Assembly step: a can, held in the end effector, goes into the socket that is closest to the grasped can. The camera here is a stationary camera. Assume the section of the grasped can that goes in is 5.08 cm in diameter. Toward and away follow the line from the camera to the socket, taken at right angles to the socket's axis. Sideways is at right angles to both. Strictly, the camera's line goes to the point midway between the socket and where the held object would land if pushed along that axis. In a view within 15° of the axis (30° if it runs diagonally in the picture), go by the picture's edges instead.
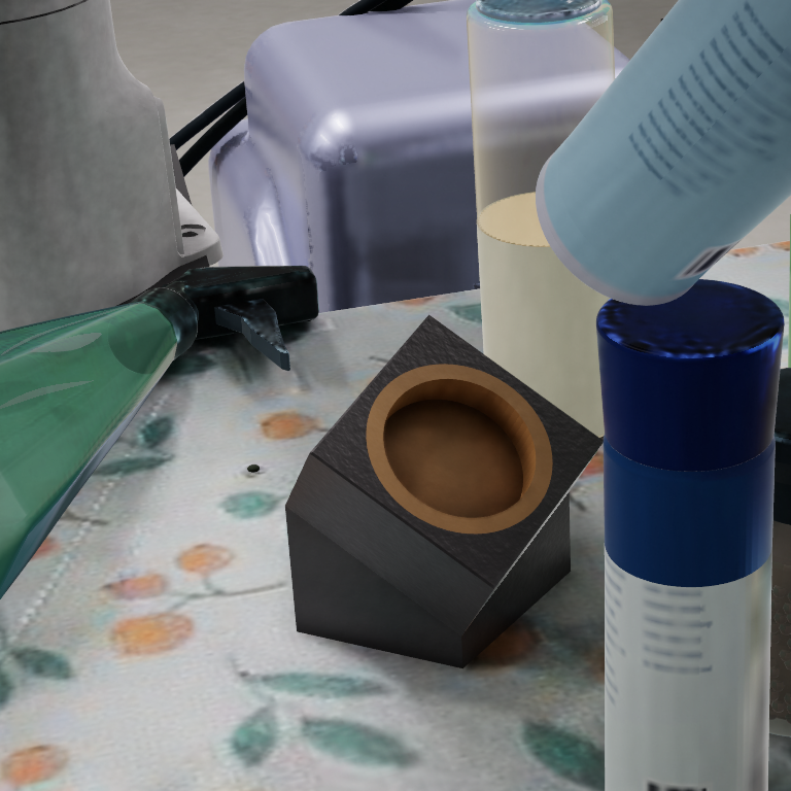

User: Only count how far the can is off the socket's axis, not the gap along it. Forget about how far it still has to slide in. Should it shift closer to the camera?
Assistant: No

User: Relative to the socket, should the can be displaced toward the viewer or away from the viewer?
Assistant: Away from the viewer

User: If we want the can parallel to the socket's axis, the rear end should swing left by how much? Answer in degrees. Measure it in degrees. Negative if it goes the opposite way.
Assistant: 8.4

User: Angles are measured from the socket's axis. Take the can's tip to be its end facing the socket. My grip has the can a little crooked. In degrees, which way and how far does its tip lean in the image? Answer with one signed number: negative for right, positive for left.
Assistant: 8.4°

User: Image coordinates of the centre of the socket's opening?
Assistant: (460,447)

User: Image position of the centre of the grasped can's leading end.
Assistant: (621,221)

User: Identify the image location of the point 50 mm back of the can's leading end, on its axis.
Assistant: (718,118)

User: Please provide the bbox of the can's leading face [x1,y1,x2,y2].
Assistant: [535, 140, 704, 305]

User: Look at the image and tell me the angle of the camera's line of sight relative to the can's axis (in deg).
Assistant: 43.6 degrees

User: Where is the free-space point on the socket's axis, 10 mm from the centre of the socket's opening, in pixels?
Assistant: (468,432)

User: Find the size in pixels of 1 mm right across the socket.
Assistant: 3.0

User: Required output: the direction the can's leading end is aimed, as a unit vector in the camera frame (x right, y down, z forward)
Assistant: [-0.39, 0.44, 0.81]

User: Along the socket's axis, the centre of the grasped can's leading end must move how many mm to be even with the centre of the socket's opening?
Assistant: 155.4 mm

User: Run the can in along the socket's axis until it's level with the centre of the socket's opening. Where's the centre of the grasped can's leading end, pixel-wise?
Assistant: (455,496)
